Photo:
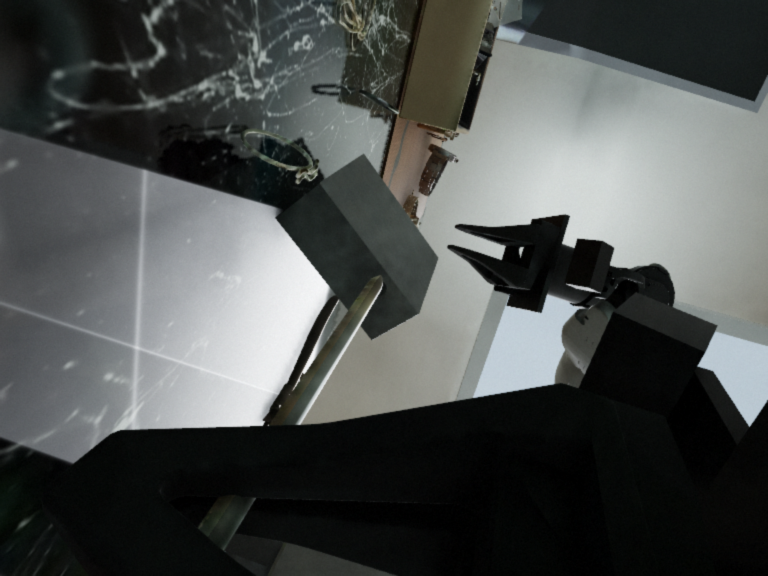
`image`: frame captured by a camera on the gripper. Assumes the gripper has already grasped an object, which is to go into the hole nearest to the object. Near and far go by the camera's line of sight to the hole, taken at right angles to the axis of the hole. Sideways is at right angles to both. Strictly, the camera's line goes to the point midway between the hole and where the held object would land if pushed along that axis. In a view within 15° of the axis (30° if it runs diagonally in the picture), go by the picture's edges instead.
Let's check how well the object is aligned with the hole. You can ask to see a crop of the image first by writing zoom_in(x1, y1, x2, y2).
zoom_in(320, 220, 420, 320)
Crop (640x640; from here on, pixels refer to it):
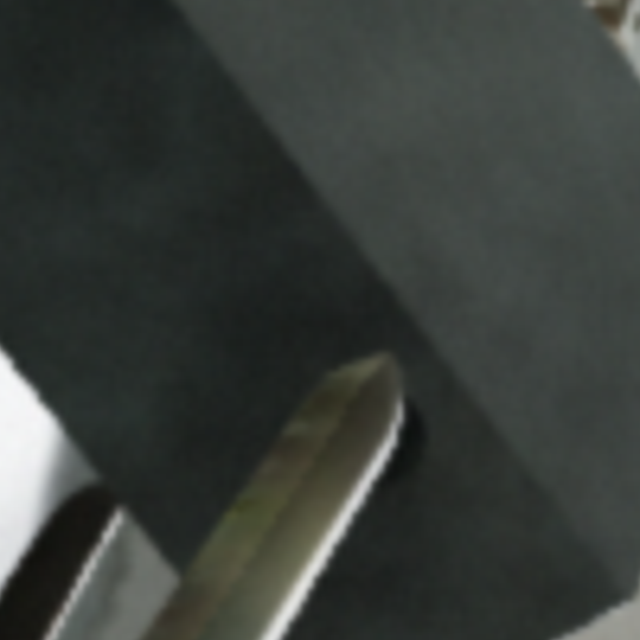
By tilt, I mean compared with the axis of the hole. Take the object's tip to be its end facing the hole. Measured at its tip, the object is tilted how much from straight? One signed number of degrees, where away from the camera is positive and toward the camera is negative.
+3°
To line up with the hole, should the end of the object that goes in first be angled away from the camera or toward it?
toward
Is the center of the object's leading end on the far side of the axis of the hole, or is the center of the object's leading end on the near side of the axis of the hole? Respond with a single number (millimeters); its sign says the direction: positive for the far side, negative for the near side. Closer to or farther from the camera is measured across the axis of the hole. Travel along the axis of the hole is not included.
-7
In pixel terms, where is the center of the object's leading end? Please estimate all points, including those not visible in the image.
(387, 361)
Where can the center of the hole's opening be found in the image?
(370, 434)
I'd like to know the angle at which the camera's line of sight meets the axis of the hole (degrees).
29°
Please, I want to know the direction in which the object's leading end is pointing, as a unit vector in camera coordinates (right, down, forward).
[0.21, -0.37, 0.90]
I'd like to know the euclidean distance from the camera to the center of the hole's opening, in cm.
17.4 cm
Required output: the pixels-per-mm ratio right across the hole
18.0
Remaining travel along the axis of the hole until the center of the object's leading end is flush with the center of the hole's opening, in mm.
5 mm
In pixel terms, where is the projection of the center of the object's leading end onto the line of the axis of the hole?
(349, 471)
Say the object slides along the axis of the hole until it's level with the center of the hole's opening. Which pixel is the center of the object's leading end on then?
(408, 326)
